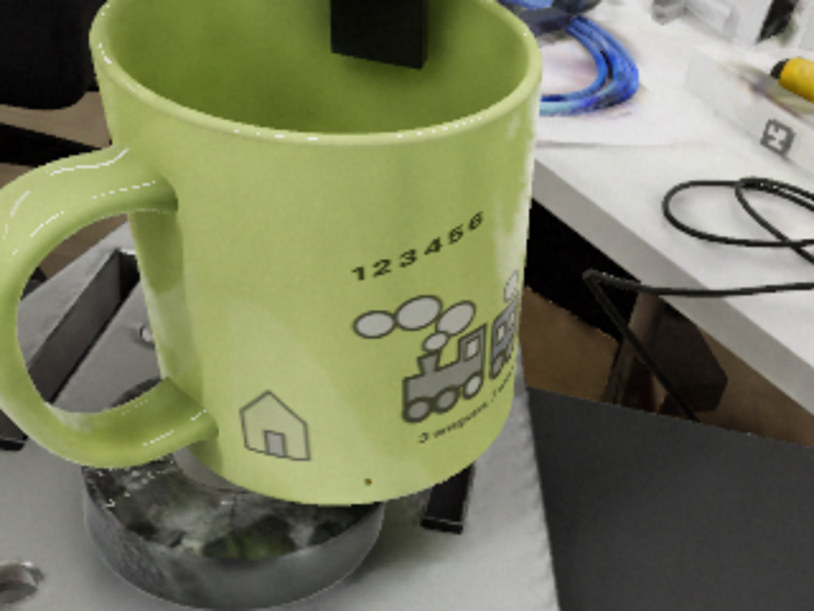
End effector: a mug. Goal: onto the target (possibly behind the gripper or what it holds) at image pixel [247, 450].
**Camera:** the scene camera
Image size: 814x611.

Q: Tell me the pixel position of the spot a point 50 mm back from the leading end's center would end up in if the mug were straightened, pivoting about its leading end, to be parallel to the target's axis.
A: [371, 224]
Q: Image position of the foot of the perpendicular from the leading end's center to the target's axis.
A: [249, 418]
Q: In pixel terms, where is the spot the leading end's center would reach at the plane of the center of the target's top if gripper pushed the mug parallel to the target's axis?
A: [344, 420]
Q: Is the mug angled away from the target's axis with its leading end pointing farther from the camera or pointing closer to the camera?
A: Farther
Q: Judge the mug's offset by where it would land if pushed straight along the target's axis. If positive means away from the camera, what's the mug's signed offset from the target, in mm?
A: +14.7 mm
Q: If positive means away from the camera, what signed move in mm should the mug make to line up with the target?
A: -14.7 mm
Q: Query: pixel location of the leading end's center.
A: [348, 389]
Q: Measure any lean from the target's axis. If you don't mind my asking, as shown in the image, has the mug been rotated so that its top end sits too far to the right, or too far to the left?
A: Its top end sits 8° too far to the left.
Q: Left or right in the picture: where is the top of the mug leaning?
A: Left
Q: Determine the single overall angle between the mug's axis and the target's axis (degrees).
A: 8°
